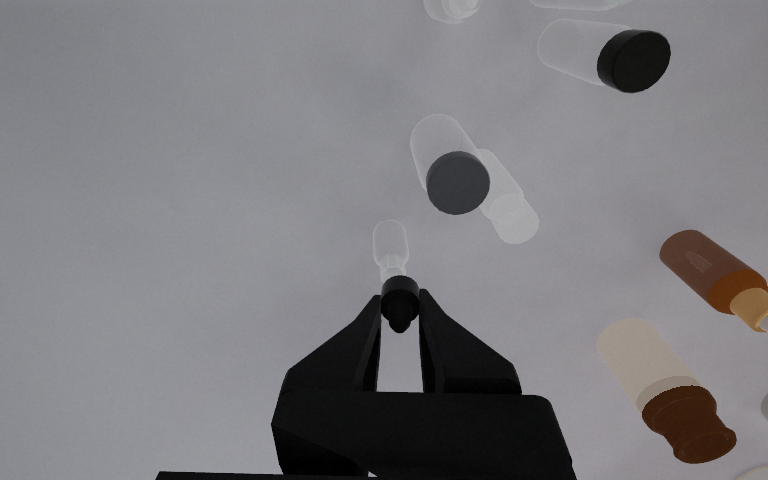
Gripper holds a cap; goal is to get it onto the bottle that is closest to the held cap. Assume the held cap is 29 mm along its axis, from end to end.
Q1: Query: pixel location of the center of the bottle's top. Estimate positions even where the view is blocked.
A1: (393, 276)
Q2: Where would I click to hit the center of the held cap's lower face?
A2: (400, 292)
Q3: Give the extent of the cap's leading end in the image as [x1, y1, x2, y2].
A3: [381, 275, 419, 308]
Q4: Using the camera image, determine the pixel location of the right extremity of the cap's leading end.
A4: (419, 290)
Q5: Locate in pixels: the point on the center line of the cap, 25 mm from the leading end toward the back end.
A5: (400, 322)
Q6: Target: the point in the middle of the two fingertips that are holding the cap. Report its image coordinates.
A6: (399, 302)
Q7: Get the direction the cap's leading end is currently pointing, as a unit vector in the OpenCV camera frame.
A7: [0.04, -0.39, 0.92]
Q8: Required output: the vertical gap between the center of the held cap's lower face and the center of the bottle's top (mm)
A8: 16.3 mm
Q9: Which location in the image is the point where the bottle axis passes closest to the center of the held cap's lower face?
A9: (395, 296)
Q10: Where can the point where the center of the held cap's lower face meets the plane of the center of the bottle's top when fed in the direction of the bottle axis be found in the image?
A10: (398, 271)
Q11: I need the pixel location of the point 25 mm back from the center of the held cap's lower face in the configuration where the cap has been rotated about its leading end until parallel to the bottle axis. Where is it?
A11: (404, 329)
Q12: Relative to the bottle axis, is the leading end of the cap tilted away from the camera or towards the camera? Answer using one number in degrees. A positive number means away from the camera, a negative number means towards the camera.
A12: +9
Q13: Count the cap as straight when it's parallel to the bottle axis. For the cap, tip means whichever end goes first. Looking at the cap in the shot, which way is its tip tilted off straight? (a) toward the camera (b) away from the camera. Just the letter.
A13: b
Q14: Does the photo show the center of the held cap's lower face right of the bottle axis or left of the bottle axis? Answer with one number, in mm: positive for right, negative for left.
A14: +2.6
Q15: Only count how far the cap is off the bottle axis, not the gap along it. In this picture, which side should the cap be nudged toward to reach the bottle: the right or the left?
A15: It should be nudged toward the left.
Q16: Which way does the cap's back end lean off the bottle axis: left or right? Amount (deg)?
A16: Left, 3°
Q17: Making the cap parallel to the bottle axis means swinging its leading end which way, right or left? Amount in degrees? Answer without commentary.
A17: Left, 3°
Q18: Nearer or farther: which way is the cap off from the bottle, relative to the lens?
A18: Nearer
